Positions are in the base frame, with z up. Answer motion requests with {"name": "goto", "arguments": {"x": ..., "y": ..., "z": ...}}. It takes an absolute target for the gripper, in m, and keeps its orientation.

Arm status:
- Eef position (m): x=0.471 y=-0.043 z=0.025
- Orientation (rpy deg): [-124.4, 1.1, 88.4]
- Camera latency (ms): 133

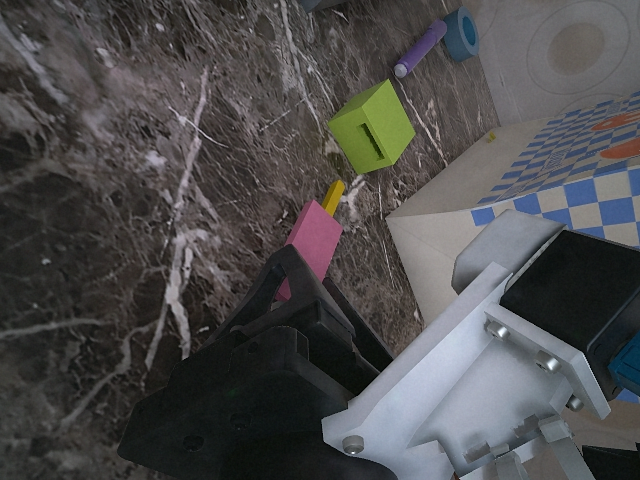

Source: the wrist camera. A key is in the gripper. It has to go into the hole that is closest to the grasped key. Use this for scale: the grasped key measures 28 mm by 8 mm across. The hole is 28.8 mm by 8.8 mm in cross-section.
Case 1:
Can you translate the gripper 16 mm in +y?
{"name": "goto", "arguments": {"x": 0.471, "y": -0.027, "z": 0.025}}
